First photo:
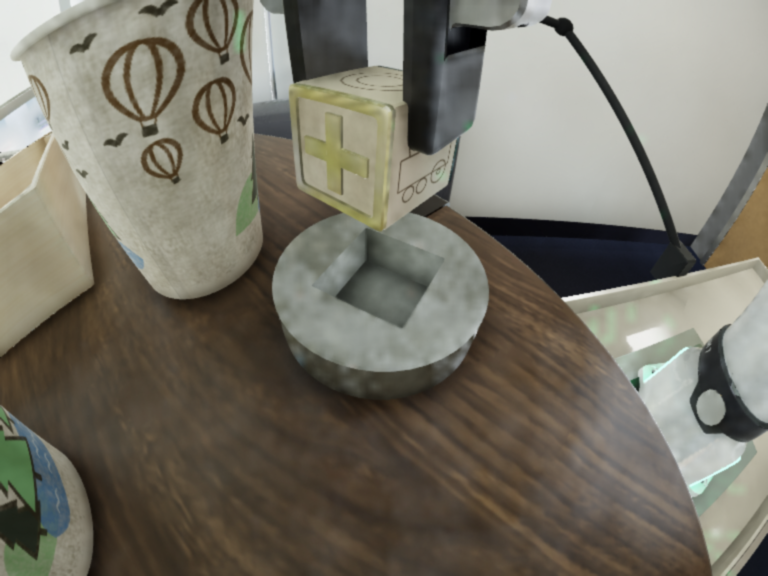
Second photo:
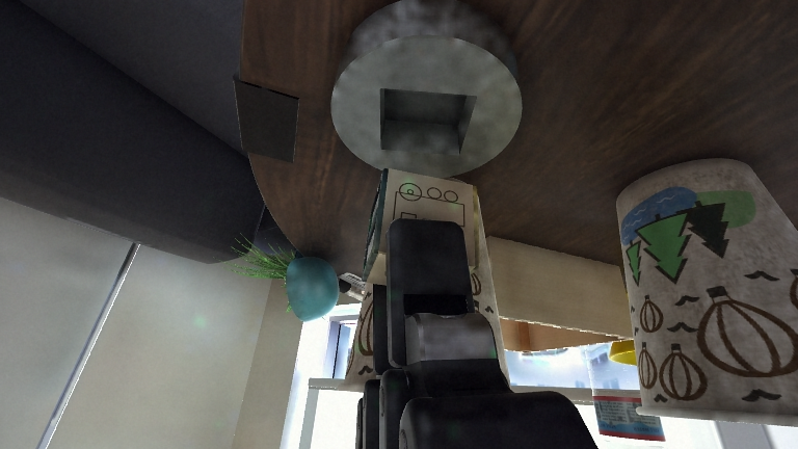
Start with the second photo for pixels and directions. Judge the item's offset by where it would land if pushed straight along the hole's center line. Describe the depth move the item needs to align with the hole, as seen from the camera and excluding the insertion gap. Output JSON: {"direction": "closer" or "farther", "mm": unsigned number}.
{"direction": "closer", "mm": 3.4}

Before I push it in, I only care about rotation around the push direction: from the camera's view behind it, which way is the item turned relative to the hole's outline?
Clockwise

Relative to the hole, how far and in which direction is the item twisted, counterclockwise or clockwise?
It's twisted 10° clockwise.

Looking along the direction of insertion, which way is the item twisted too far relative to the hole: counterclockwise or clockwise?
clockwise
